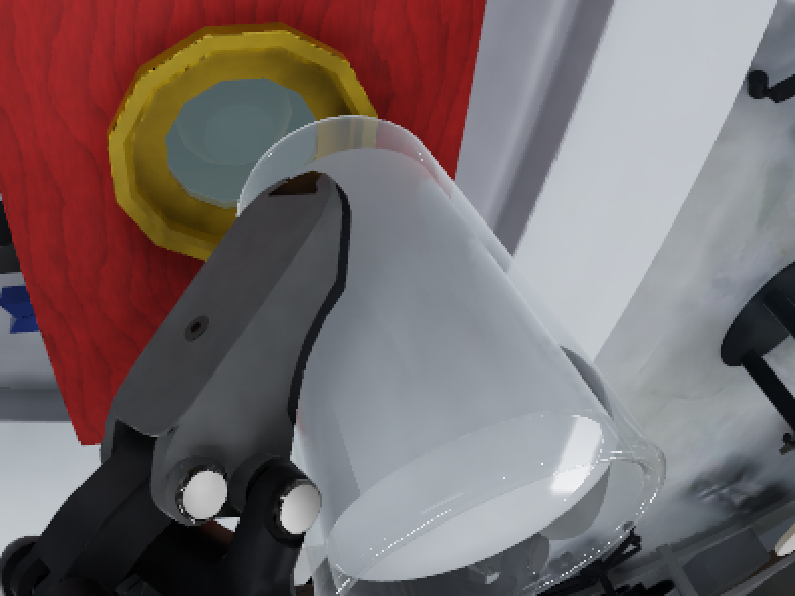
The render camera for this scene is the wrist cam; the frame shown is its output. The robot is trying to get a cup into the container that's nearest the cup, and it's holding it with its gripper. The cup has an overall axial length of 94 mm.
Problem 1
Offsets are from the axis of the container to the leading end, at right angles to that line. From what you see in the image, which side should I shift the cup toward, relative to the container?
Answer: The left

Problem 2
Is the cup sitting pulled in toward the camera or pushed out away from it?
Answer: Pushed out away from the camera, 16.4 mm.

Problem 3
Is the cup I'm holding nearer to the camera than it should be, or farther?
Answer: It's farther than it should be.

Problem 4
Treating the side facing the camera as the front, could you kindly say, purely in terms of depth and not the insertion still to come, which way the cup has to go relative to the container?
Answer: Toward the front
